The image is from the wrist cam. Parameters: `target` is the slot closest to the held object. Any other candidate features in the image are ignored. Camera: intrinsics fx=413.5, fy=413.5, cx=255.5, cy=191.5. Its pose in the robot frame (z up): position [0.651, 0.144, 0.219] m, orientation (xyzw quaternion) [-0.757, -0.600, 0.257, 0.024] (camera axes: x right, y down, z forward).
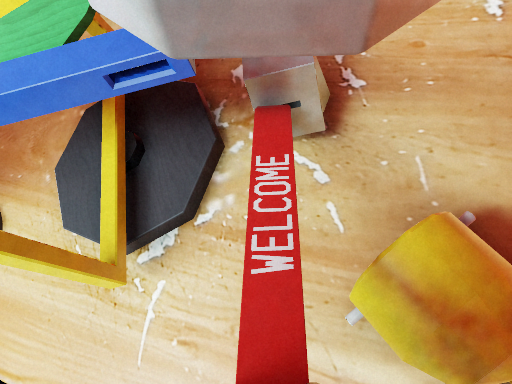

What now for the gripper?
Swing the held object's back end 3° to the right and 12° further from the camera, pivoting on its leading end. Roll it 9° anticlockwise, as seen from its back end. Move the held object 5 mm to the right and 2 mm further from the camera. Then push it straight in.

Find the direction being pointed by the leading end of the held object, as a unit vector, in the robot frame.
[-0.89, 0.00, -0.46]

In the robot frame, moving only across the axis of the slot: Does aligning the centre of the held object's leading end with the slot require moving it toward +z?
No

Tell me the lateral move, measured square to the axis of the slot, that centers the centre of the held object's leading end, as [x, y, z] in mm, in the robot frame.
[0.8, 4.2, -3.2]
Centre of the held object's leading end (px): x=272, y=106
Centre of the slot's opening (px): x=282, y=107
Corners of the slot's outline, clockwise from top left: x=263, y=108, x=300, y=100, x=301, y=106, x=265, y=114
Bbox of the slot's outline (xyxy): [263, 100, 301, 114]
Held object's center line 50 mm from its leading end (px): x=272, y=164
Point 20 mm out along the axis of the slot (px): x=286, y=134
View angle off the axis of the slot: 40°
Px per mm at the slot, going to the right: 2.0

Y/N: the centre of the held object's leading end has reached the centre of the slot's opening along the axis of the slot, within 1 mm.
Yes
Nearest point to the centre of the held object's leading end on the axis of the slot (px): x=282, y=108
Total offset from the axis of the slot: 5 mm
